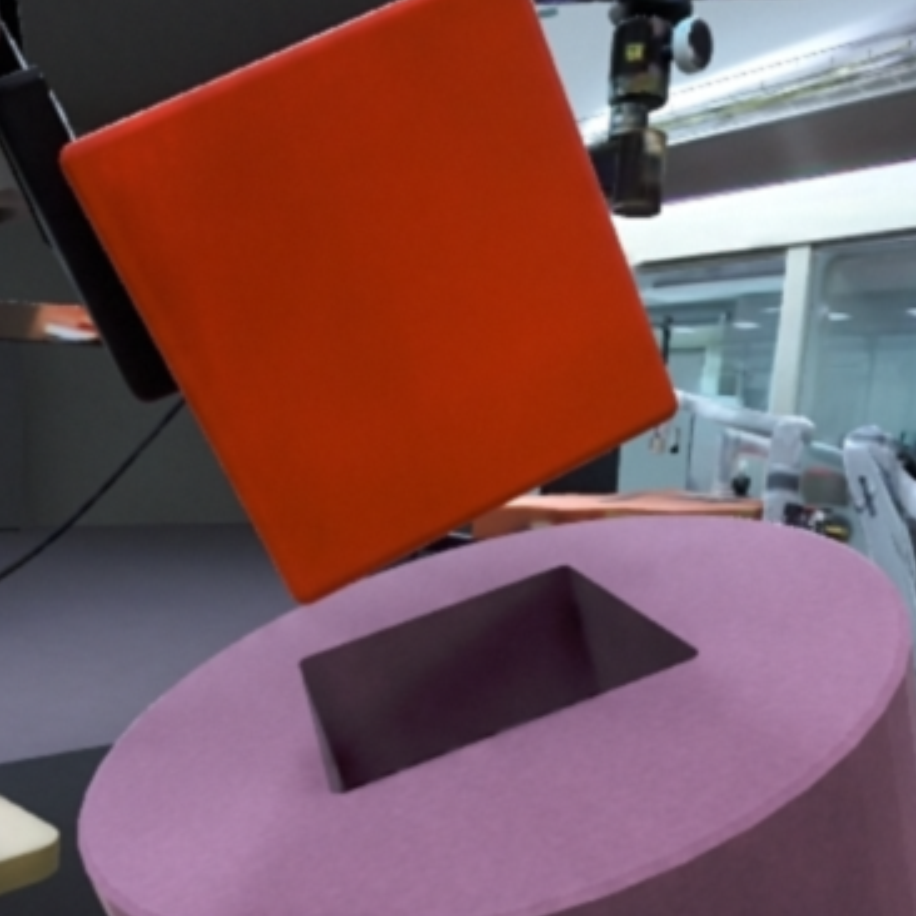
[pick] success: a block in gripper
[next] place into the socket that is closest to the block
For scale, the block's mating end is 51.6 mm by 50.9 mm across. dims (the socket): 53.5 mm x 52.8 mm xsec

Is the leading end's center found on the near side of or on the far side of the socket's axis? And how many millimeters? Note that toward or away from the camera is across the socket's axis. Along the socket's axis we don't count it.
Near side, 6.3 mm
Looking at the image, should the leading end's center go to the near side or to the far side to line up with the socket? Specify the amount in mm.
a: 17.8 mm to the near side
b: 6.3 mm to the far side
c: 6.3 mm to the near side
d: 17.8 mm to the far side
b
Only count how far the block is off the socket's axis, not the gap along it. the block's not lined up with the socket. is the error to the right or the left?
to the right
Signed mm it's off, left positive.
-4.1 mm
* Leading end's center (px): (449, 485)
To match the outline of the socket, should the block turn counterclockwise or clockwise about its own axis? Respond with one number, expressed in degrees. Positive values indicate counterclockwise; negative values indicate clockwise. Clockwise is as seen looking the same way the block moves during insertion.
0
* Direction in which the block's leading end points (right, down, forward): [0.41, 0.86, 0.30]
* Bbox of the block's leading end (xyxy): [277, 400, 687, 613]
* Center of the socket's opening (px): (471, 657)
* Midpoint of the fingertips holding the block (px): (369, 325)
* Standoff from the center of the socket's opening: 29.2 mm
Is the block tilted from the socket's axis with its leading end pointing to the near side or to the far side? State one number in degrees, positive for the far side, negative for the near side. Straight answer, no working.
-1
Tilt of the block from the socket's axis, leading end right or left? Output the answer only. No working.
Right
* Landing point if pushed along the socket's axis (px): (501, 666)
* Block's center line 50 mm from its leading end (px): (284, 130)
